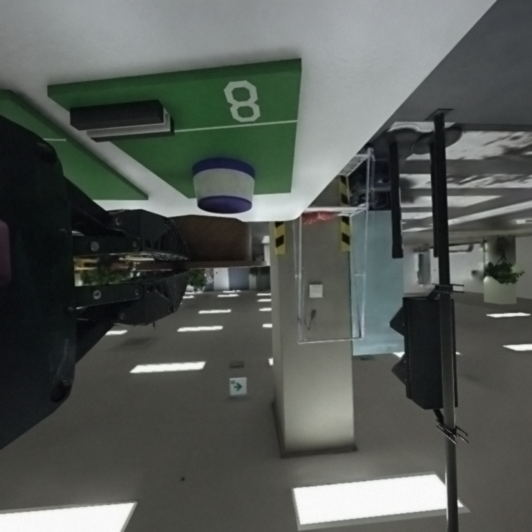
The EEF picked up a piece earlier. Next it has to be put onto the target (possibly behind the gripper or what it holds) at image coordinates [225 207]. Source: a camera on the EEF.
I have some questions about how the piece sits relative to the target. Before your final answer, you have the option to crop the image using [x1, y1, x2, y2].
[120, 150, 270, 300]
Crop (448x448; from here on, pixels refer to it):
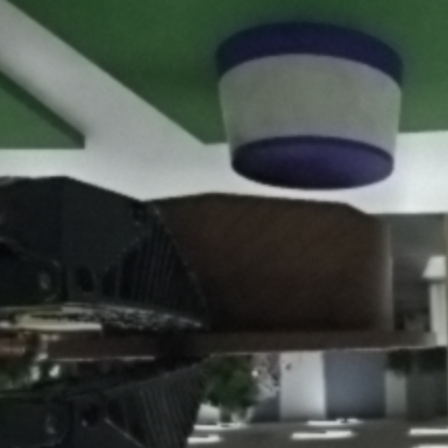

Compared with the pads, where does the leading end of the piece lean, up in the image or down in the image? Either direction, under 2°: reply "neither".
Up

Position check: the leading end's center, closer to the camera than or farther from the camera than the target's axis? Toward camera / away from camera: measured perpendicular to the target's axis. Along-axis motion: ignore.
Farther
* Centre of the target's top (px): (313, 170)
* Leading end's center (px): (247, 226)
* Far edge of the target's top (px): (310, 190)
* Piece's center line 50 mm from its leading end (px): (251, 353)
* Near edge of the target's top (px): (318, 145)
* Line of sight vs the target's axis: 74.2°
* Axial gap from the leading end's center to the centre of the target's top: 17.3 mm
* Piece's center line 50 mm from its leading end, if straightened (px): (250, 353)
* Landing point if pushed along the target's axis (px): (246, 182)
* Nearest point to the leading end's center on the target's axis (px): (315, 216)
